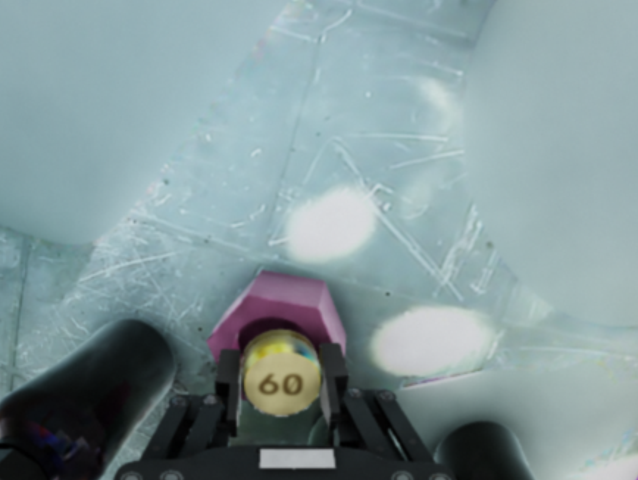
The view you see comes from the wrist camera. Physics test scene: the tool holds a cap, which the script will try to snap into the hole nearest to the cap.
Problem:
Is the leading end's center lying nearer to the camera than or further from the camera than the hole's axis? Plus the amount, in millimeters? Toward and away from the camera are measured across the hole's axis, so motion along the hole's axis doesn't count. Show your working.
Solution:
Leading end at (279, 362), hole at (273, 355)
Gap along the axis ≈ 5.5 mm
Pushed straight in, it lands at (281, 356)
Its miss has a component of 2.2 px nearer to the camera
Scale that way ≈ 2.26 px/mm
Offset = 2.2 / 2.26 = 1.0 mm
So: nearer, 1.0 mm

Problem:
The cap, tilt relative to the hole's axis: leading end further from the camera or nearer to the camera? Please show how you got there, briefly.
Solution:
Leading end at (279, 362)
10 mm back along its center line: (280, 374)
If it were straight, that would be at (275, 374)
The difference has a component of 1.3 px nearer to the camera
At about 2.38 px/mm, that's 1.3 / 2.38 = 0.5 mm
Its back end leans asin(0.5 / 10) = 3° that way, so its leading end points further from the camera
So: further

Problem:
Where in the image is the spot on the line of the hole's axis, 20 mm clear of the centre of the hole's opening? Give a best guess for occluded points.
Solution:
(264, 380)

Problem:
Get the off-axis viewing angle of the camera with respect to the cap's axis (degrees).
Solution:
27 degrees

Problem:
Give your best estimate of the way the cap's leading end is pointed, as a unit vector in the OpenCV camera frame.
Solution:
[-0.01, -0.01, 1.00]

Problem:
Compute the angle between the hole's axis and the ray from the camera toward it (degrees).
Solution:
28 degrees
